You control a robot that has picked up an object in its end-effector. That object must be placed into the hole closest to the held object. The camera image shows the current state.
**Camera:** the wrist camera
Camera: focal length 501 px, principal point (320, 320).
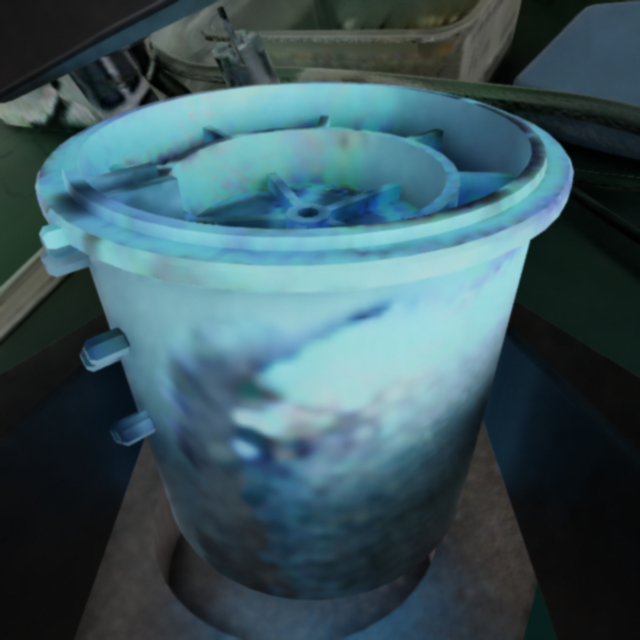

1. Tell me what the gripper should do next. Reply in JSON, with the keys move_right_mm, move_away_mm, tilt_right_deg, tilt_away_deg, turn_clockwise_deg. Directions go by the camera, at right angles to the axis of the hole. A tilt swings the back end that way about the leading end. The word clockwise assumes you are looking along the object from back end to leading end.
{"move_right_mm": -3.7, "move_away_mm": 4.4, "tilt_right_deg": 0, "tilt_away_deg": 7, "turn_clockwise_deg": 0}

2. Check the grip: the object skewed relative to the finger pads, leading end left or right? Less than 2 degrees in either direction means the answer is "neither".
neither
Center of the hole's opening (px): (297, 497)
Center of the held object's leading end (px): (315, 450)
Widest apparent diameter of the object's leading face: 297 px
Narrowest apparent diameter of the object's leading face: 246 px
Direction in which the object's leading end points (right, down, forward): [0.02, 0.80, 0.60]
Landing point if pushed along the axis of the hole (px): (317, 514)
